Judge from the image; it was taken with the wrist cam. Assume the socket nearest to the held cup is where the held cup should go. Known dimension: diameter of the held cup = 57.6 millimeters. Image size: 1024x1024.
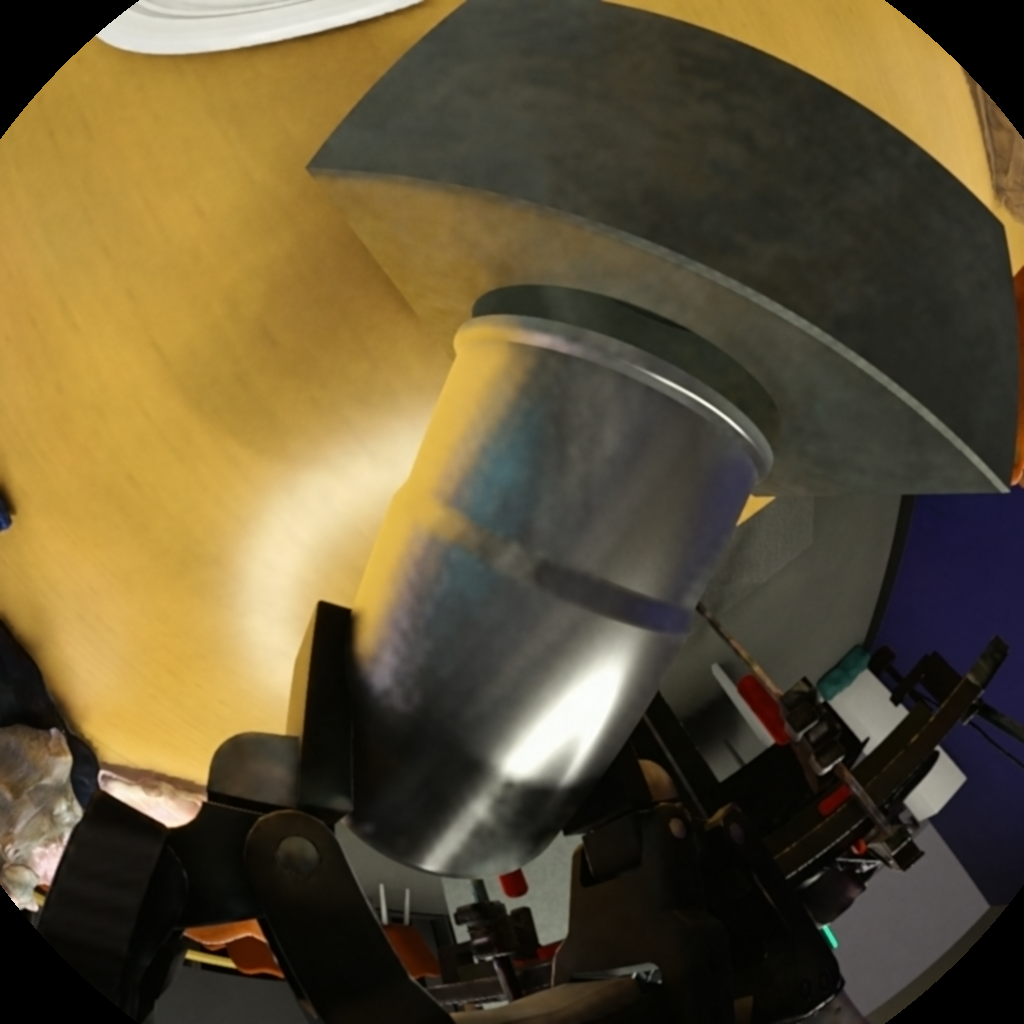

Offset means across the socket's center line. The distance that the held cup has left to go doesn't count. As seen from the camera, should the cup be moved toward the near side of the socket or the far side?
far
